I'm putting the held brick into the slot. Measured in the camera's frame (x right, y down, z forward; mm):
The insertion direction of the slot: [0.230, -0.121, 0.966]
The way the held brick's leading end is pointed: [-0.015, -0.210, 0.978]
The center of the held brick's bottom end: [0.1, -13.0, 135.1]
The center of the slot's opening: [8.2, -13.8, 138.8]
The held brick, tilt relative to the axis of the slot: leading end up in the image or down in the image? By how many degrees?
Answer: Up, 5 degrees
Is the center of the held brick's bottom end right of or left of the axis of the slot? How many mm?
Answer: Left, 7.0 mm
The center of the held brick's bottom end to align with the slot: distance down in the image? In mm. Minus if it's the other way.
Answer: -0.4
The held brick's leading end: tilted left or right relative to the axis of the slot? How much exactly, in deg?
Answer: Left, 14 degrees
